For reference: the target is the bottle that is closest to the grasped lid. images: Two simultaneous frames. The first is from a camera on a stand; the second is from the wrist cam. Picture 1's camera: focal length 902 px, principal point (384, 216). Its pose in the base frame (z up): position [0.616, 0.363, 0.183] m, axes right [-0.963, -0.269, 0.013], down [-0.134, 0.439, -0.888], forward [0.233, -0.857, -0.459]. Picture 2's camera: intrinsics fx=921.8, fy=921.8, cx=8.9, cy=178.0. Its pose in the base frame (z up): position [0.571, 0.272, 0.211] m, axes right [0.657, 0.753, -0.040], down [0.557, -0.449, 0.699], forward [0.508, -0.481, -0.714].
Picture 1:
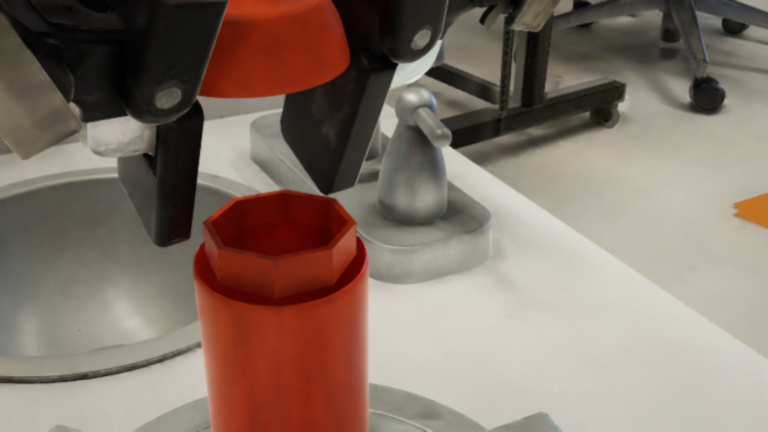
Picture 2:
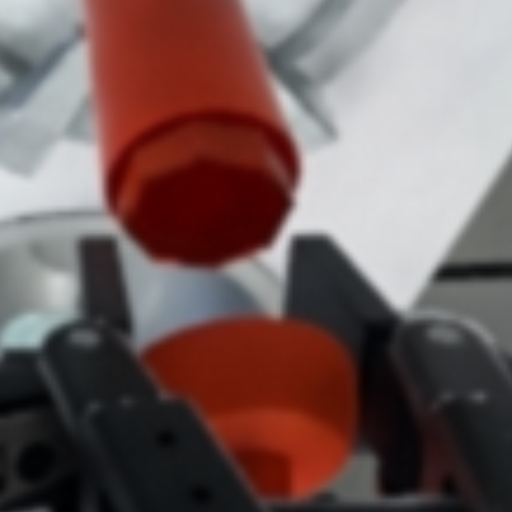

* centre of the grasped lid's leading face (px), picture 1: (252, 64)
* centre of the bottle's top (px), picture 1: (279, 222)
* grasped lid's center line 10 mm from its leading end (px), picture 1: (248, 9)
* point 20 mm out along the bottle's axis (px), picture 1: (274, 125)
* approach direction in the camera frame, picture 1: [-0.01, 0.89, 0.46]
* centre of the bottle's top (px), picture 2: (206, 215)
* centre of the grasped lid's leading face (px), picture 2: (232, 386)
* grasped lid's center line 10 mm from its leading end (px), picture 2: (243, 446)
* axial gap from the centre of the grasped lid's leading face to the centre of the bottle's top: 30.5 mm
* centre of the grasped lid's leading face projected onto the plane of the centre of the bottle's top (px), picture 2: (209, 236)
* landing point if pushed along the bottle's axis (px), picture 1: (261, 213)

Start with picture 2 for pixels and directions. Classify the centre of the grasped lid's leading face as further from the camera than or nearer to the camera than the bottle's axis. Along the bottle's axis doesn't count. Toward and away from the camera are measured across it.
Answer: further

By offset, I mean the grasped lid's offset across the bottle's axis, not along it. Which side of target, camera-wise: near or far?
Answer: Far.

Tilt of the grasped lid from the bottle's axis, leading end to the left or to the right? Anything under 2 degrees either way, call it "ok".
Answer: ok
